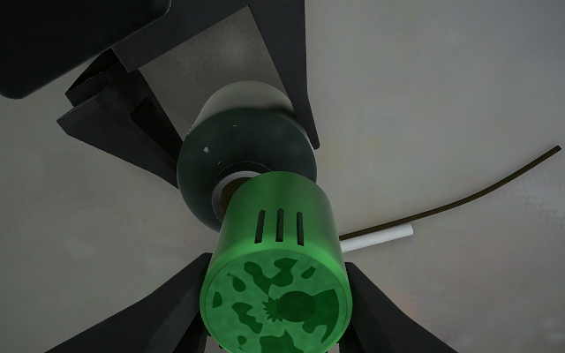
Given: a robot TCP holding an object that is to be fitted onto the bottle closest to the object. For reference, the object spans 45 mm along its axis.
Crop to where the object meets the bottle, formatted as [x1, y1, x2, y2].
[190, 130, 390, 330]
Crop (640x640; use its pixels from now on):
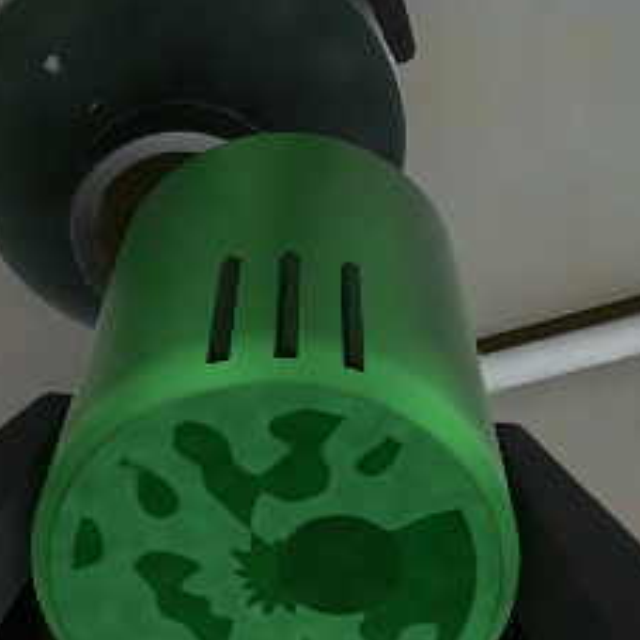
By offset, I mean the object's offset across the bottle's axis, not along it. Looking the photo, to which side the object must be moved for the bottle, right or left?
Left
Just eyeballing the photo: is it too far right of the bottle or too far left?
It's too far right.
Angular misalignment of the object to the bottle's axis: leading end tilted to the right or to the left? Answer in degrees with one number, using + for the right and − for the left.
5
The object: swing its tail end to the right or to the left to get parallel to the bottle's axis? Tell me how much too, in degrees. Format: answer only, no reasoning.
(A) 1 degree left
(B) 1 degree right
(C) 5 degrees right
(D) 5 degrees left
C
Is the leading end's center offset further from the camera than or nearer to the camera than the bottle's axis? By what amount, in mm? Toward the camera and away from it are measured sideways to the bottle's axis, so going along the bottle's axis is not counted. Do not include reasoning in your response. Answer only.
0.8 mm further
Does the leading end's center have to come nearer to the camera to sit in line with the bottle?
yes
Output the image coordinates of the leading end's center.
x=287, y=290
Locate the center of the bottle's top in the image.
x=180, y=237
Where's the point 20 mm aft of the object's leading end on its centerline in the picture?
x=283, y=392
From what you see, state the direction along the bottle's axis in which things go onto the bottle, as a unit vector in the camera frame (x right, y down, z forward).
[-0.06, -0.37, 0.93]
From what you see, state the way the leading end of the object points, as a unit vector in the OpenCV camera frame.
[0.02, -0.37, 0.93]
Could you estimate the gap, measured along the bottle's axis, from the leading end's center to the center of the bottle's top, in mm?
12.3
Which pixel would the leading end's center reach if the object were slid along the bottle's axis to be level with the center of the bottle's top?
x=281, y=239
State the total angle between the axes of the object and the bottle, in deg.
5
